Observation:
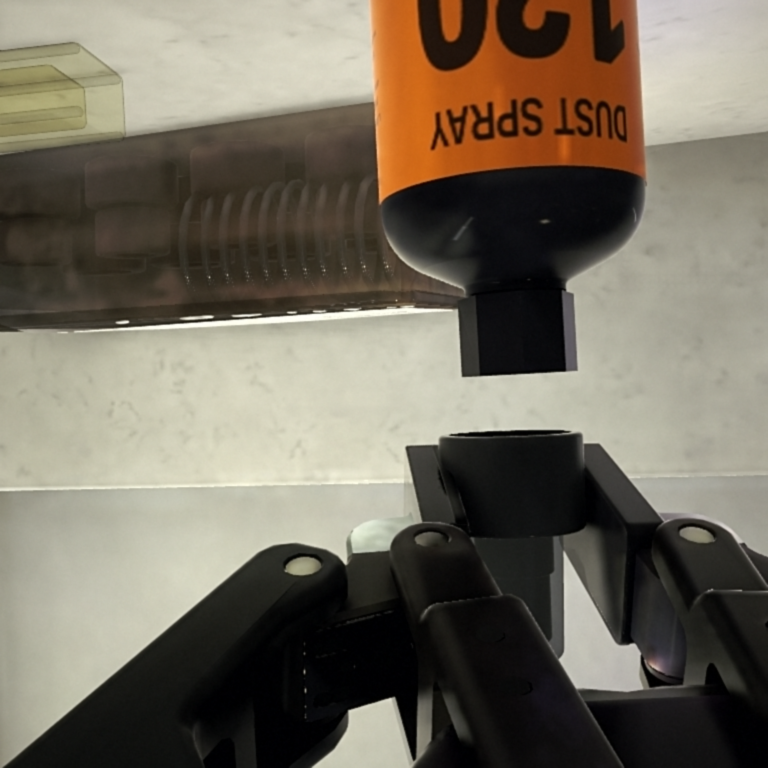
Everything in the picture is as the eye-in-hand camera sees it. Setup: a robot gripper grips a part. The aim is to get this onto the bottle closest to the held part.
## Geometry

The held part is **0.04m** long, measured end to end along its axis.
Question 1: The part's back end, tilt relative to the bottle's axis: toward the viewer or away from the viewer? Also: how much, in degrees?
1° toward
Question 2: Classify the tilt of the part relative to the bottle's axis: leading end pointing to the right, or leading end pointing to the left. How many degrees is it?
1° right
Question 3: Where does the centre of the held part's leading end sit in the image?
[509, 433]
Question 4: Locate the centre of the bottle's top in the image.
[518, 374]
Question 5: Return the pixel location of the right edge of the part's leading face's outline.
[582, 431]
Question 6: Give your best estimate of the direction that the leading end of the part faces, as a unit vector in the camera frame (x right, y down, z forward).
[-0.04, -1.00, 0.01]
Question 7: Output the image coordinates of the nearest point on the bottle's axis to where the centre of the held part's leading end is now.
[521, 432]
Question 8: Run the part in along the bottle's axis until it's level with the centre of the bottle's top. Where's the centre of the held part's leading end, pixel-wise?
[506, 374]
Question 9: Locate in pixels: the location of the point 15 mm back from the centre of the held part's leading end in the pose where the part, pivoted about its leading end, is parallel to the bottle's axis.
[514, 515]
